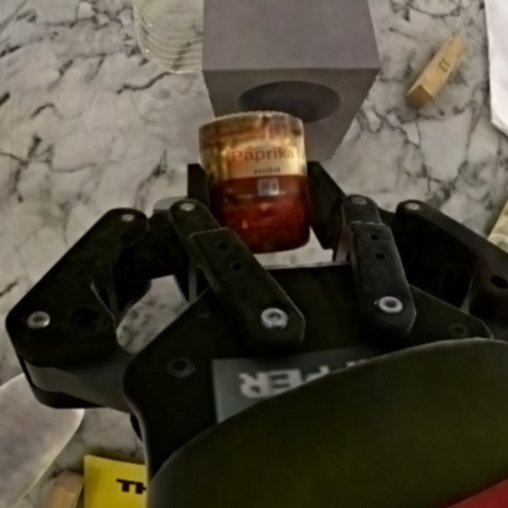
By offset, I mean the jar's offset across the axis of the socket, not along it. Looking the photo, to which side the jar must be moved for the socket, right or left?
Right
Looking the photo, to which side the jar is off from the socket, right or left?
Left
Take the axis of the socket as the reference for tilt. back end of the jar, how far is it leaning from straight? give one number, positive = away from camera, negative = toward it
+9°
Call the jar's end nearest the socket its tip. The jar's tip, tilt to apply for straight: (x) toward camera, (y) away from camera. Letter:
y
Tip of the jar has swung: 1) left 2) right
1
